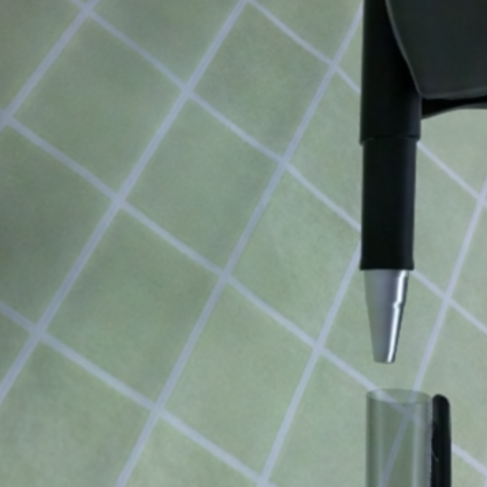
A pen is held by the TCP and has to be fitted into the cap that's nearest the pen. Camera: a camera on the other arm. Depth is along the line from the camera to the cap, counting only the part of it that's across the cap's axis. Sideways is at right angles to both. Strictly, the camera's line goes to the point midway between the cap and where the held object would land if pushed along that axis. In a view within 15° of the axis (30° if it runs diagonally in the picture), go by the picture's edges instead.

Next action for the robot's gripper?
Swing the pen's rear end 6° to the near side, pivoting on its leading end. Shift the pen 2 mm right and 4 mm to the near side. Then push it straight in.
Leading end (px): (384, 362)
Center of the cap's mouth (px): (398, 395)
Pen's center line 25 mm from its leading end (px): (387, 212)
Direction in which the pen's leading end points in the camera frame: [-0.01, 1.00, 0.03]
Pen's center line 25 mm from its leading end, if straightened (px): (386, 211)
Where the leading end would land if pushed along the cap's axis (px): (383, 389)
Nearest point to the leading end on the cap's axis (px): (398, 367)
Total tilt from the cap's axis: 6°
